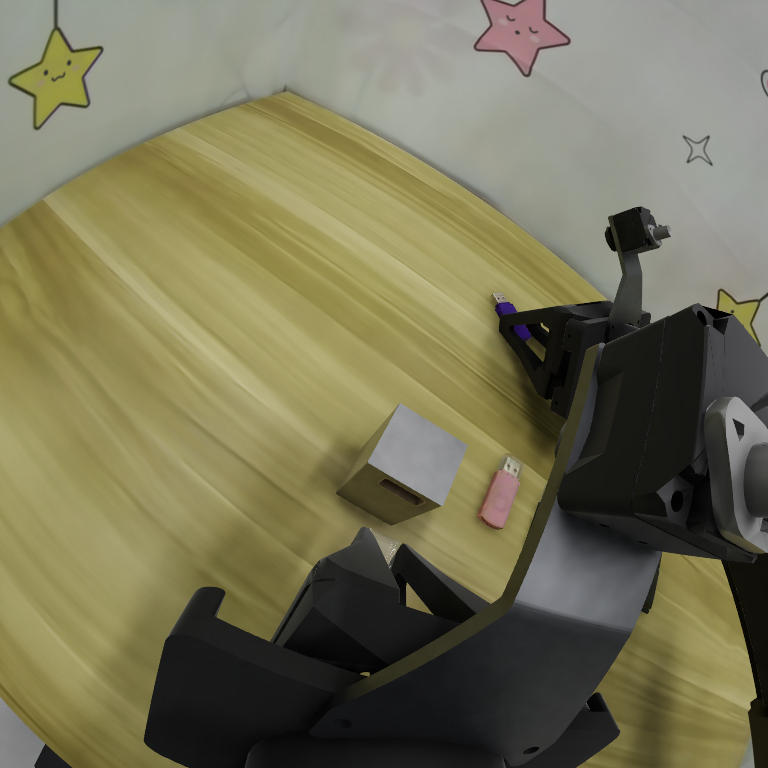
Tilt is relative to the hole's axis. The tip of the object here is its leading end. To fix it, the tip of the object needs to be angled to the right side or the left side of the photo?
It needs to be angled to the right side.
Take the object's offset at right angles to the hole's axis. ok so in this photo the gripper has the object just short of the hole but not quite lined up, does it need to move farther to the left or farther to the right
farther to the left
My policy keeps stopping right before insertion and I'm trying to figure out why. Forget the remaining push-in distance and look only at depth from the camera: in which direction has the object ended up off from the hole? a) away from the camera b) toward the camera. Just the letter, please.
a
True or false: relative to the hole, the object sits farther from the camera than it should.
True
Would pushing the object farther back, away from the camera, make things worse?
Yes
